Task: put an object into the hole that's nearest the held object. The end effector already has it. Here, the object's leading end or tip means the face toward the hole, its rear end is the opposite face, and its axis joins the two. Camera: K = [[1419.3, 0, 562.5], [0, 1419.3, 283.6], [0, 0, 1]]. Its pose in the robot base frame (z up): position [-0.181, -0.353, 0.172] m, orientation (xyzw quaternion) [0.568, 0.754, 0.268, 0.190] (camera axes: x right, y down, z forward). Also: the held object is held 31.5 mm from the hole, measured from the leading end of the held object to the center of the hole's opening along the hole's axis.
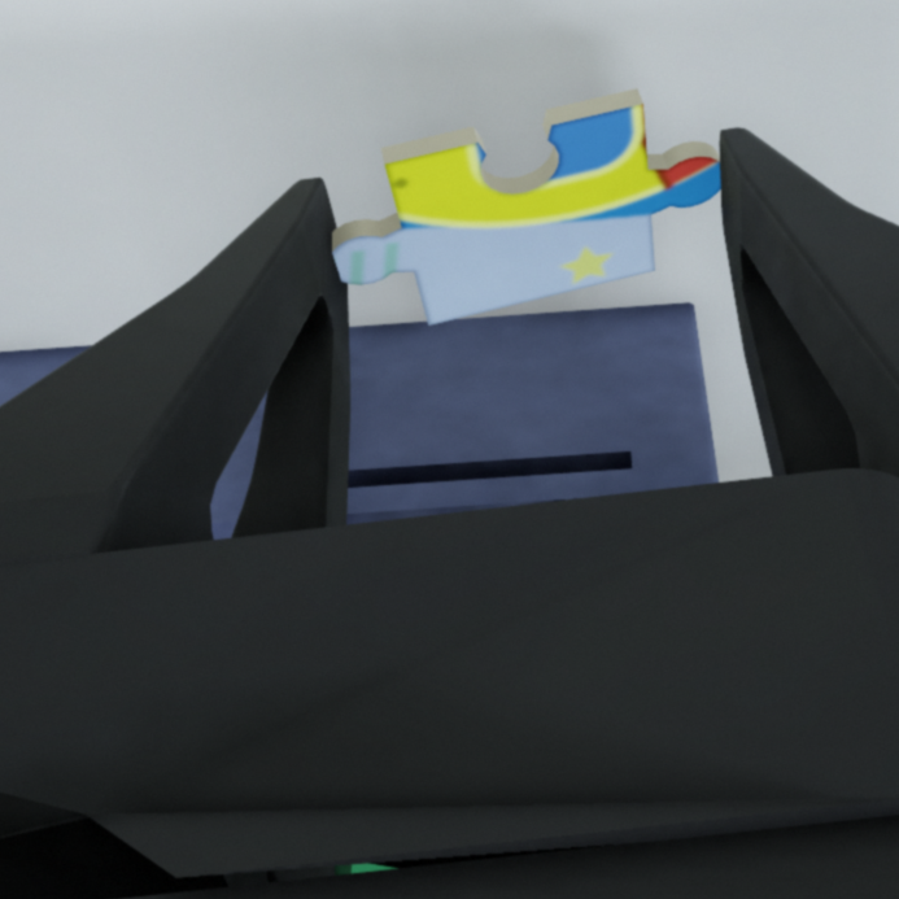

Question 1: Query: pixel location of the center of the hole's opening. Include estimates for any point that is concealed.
(457, 471)
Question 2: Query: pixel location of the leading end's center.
(540, 290)
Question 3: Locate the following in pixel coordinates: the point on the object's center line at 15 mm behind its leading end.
(526, 208)
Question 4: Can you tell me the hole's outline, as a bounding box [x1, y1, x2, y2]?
[284, 451, 632, 492]
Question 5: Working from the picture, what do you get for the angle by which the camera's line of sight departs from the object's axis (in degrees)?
40°
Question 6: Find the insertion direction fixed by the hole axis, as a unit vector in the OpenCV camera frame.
[0.08, 0.78, 0.62]
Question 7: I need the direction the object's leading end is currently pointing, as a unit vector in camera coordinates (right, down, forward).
[0.09, 0.63, 0.77]
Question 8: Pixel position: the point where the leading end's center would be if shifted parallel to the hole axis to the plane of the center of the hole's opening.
(560, 467)
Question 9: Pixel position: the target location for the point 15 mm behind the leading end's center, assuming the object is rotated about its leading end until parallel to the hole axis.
(529, 191)
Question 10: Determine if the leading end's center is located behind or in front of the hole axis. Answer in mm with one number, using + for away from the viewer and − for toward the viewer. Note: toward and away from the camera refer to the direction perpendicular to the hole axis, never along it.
-2
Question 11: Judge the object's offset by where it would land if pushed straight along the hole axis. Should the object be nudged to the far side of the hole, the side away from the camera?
Yes
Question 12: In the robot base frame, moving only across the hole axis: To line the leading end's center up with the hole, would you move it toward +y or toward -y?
-y
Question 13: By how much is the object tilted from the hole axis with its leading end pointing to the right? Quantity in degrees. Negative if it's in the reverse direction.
3
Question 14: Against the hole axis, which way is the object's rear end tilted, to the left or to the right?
Left
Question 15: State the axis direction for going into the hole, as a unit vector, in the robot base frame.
[0.93, 0.36, 0.00]
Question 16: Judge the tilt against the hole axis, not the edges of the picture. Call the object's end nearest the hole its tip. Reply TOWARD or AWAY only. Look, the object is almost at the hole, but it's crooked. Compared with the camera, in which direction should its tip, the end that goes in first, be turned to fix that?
TOWARD
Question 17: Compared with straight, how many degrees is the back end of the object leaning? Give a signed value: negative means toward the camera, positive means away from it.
-12°
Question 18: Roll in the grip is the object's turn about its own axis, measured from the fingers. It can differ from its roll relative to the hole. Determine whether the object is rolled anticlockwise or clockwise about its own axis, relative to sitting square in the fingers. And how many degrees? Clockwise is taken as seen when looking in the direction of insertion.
Anticlockwise, 9°
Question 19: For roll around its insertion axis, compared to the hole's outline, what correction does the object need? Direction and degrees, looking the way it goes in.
Clockwise 11°
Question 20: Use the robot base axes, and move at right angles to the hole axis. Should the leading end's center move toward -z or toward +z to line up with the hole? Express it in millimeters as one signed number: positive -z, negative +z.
1
